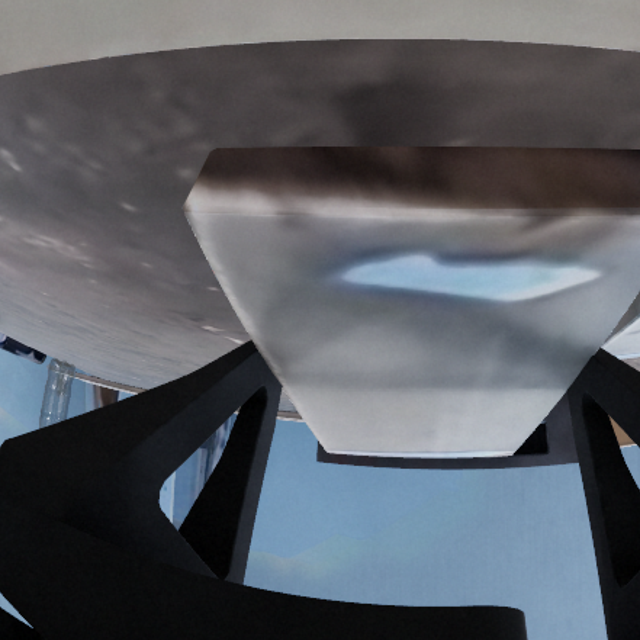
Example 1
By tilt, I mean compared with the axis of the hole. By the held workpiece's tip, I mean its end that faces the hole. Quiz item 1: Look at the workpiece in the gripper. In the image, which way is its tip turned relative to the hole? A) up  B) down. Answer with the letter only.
B

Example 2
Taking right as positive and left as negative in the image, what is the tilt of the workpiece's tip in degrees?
-13°

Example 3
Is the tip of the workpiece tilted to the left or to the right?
The tip is tilted to the left.

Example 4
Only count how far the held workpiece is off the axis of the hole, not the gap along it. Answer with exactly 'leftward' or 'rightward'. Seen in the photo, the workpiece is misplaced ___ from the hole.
leftward

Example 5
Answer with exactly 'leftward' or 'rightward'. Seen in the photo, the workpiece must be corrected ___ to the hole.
rightward
